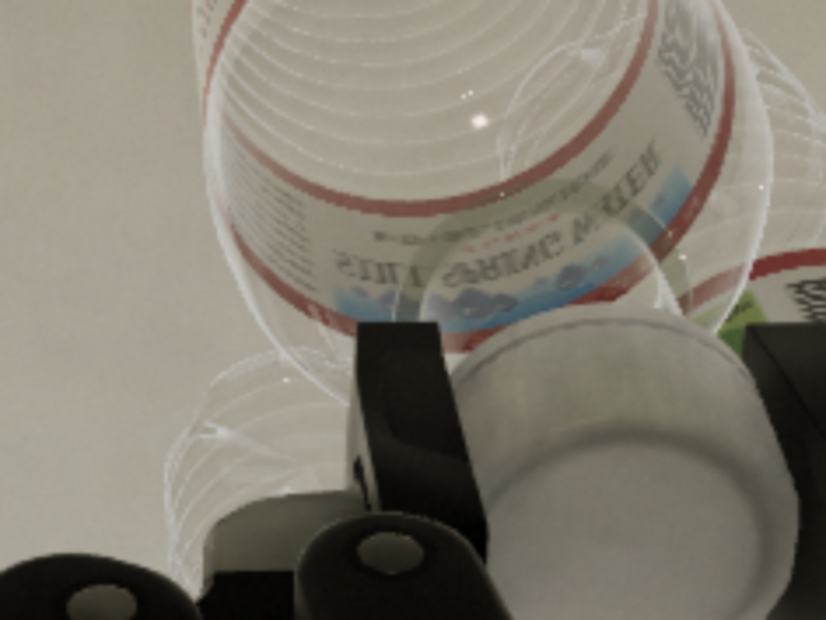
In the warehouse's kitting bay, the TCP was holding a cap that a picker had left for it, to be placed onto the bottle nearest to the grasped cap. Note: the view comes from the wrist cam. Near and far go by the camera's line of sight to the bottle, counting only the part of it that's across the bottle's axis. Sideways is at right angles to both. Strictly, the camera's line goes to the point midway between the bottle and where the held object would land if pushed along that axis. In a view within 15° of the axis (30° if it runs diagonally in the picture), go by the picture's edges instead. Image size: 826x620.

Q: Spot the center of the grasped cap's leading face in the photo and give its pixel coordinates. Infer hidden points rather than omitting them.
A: (591, 445)

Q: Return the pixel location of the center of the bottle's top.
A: (544, 319)

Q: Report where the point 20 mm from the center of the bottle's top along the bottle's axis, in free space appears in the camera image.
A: (589, 439)

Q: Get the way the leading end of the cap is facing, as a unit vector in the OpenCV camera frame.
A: [-0.01, -0.44, 0.90]

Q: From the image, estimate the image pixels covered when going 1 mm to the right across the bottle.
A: 10.2

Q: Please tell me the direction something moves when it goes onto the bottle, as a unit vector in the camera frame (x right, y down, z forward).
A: [-0.06, -0.44, 0.89]

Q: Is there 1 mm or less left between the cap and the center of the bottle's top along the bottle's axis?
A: no

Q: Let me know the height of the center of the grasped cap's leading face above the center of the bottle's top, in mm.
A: 29 mm

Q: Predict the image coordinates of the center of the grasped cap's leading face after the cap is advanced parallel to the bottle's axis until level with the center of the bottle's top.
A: (524, 268)

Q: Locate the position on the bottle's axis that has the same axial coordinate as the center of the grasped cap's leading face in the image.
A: (612, 500)

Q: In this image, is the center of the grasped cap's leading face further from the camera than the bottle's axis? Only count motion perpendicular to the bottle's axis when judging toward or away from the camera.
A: no

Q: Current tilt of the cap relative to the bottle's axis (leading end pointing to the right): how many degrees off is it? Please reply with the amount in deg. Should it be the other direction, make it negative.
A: 3
